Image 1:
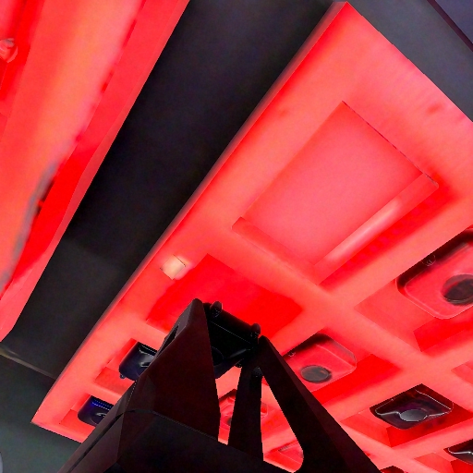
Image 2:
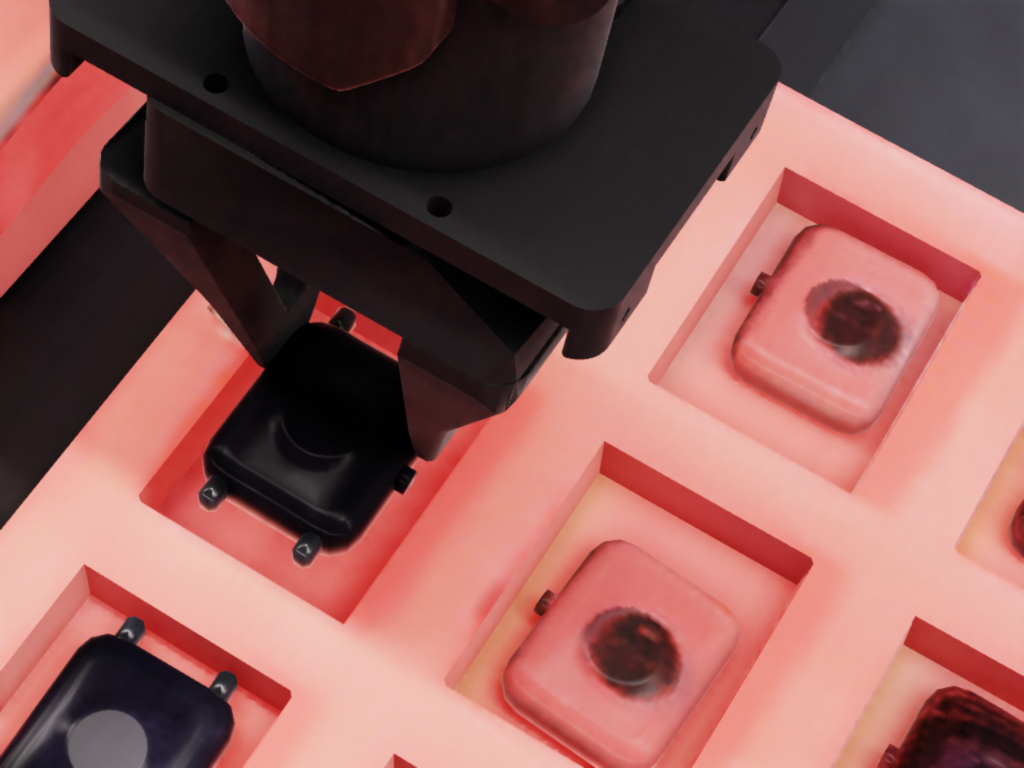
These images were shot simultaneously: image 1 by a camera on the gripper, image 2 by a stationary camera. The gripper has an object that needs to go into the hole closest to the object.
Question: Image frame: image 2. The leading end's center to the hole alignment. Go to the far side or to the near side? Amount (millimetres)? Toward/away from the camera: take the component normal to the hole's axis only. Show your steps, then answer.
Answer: Image 2: leading end at [324, 445], hole at [327, 442]
Image 1: leading end at [209, 336], hole at [214, 314]
Let g be the gap along the axis, d the offset away from image 2's camera, and s the offset to the right in image 2
s ≈ -0.6 mm
In image 2 it looks -0.5 mm out along the axis: 0.43 g + 0.9 d = -0.5
In image 1 it looks 10.7 mm out along the axis: 0.75 g - 0.66 d - 0.08 s = 10.7
Solving: g = 9.7 mm, d = -5.2 mm
Final answer: far side, 5.2 mm

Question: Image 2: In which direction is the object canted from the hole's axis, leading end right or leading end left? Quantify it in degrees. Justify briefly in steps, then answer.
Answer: Leading end at [324, 445]
10 mm back along its center line: [325, 421]
If it were straight, that would be at [324, 422]
The difference has a component of 0.6 px right
At about 5.31 px/mm, that's 0.6 / 5.31 = 0.1 mm
Its rear end leans asin(0.1 / 10) = 1° that way, so its leading end points left
Final answer: left, 1 deg

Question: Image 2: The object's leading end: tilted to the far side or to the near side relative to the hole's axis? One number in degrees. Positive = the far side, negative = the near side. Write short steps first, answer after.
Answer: If it were straight, the object would be seen about 26° from end-on
It's seen about 27° from end-on
Its rear end leans 27 - 26 = 1° to the far side, so its leading end points to the near side
Final answer: -1
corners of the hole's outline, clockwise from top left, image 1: [208, 251], [292, 304], [219, 362], [144, 322]
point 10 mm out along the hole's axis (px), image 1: [211, 330]
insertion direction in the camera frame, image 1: [0.10, -0.56, 0.82]
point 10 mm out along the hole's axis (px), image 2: [327, 420]
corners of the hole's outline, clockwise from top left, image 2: [313, 271], [512, 389], [342, 628], [134, 499]
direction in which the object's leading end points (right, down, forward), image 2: [-0.09, 0.48, 0.88]
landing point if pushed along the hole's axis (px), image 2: [324, 466]
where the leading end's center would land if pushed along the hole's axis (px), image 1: [213, 321]
